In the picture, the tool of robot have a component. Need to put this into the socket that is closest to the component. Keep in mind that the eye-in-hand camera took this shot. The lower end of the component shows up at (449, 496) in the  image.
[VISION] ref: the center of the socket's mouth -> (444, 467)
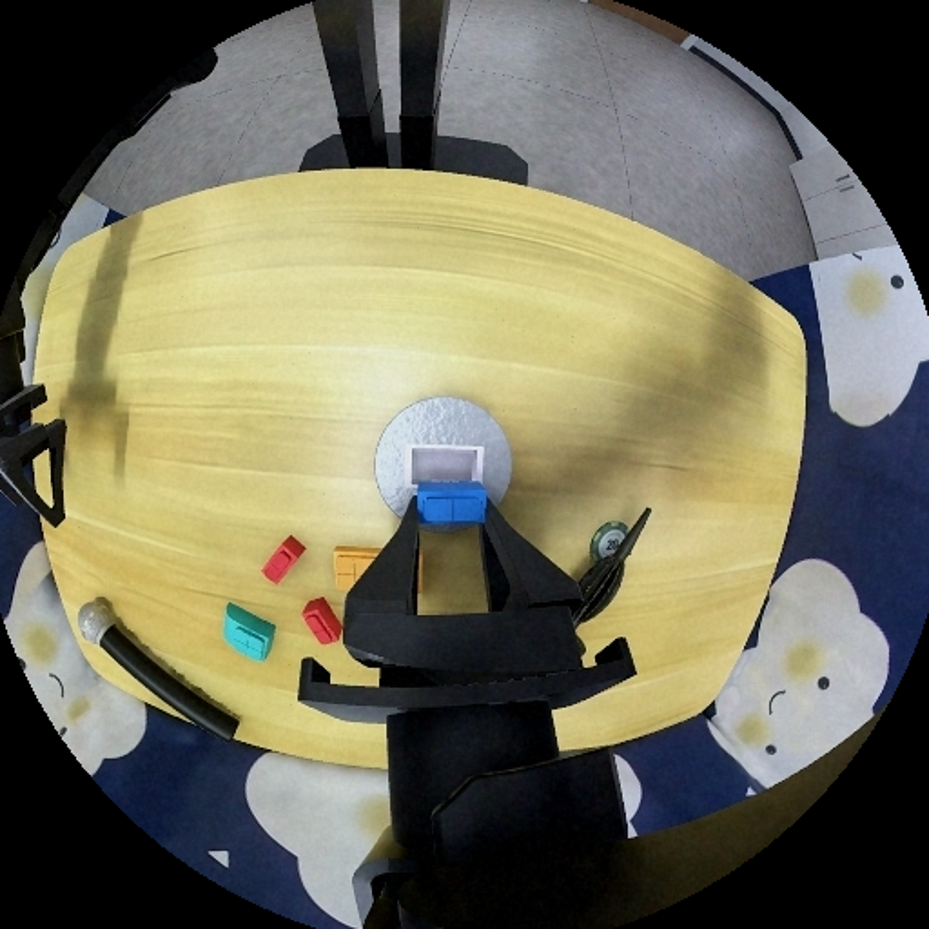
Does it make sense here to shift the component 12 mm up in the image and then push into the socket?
Yes. It's already straight, so go ahead.
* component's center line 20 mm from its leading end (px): (452, 507)
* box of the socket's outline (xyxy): [411, 447, 477, 485]
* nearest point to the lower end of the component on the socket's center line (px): (446, 473)
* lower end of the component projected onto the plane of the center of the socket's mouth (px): (446, 487)
